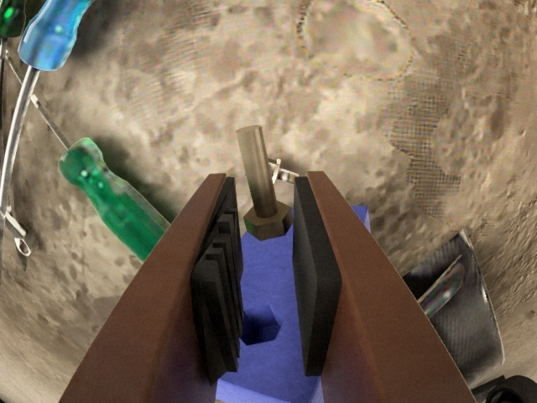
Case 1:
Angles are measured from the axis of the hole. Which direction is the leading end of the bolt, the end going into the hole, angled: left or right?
left
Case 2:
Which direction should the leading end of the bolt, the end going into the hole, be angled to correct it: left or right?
right
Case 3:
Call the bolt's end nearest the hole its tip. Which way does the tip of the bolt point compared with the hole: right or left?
Left
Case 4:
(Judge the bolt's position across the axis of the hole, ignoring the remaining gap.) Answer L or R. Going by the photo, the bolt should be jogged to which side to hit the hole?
L
